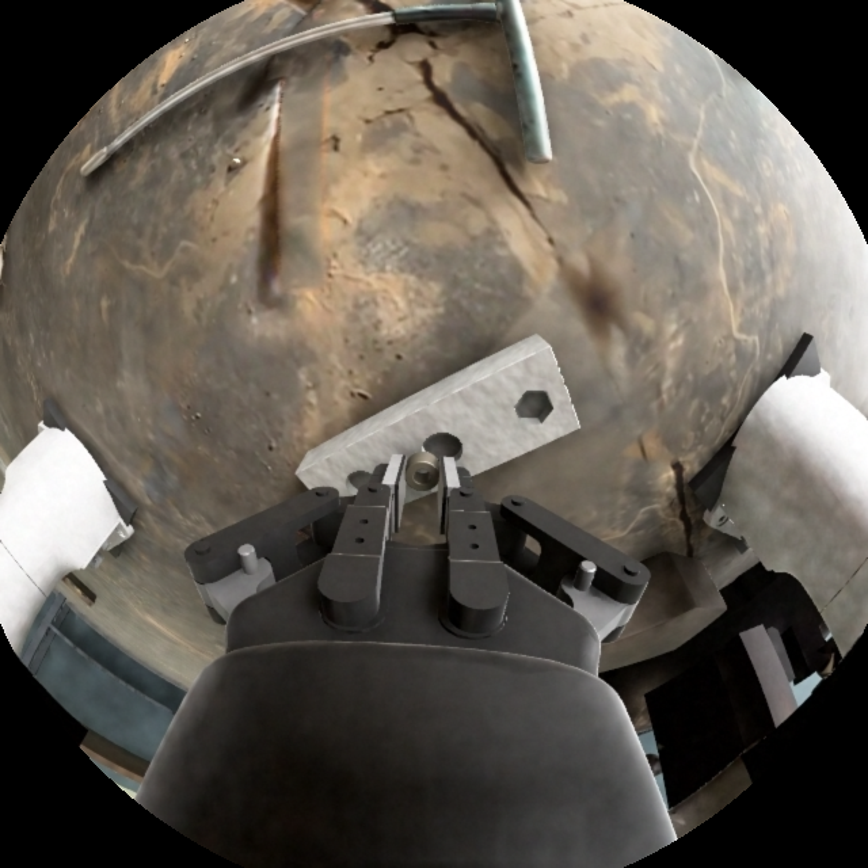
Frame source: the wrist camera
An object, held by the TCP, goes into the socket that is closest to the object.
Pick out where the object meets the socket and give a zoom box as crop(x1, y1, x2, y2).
crop(370, 390, 510, 530)
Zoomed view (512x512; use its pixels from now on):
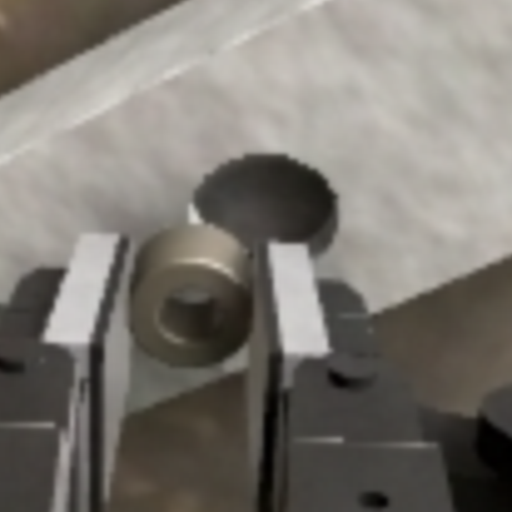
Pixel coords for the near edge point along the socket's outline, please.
(268, 153)
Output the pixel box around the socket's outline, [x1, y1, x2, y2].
[189, 153, 339, 278]
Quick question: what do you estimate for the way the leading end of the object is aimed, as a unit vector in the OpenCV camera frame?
[0.00, -0.41, 0.91]
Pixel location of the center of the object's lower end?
(192, 275)
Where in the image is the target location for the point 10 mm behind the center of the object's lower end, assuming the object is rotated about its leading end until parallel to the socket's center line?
(188, 321)
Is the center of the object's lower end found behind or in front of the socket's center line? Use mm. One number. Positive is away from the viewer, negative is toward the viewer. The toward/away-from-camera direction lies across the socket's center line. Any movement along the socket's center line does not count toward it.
7.1
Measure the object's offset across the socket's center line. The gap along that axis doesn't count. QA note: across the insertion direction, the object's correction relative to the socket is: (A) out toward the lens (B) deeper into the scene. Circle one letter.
A
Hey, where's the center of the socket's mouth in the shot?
(264, 218)
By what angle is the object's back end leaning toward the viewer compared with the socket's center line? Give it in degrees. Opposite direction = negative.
6.4
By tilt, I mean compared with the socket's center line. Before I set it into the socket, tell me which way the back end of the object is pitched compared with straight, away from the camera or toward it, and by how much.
Toward the camera by 6.4°
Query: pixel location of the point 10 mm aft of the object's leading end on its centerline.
(190, 314)
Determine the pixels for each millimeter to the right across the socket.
7.3
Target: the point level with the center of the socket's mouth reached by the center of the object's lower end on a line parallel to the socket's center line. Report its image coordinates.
(194, 257)
